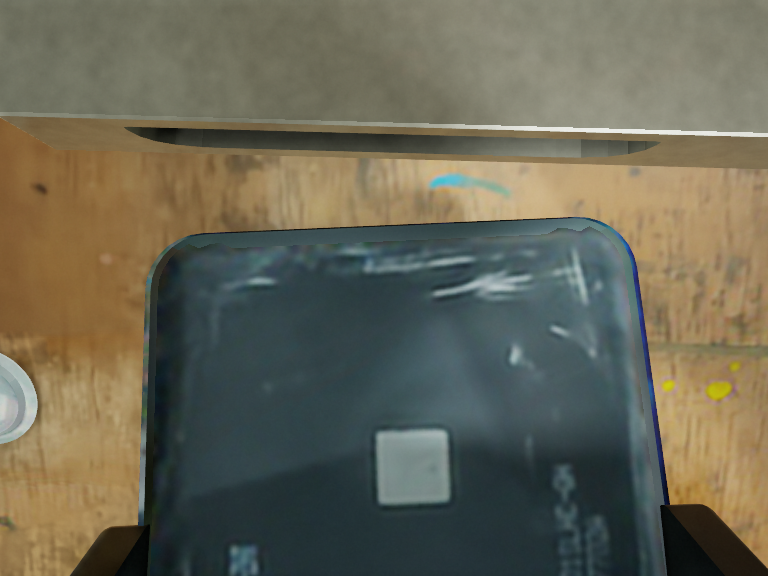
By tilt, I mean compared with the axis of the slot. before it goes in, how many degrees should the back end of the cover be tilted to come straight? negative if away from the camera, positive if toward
-9°
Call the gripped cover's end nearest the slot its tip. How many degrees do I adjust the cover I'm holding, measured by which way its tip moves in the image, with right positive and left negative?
4°
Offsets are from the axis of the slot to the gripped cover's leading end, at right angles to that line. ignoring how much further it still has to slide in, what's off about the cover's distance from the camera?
it's too far
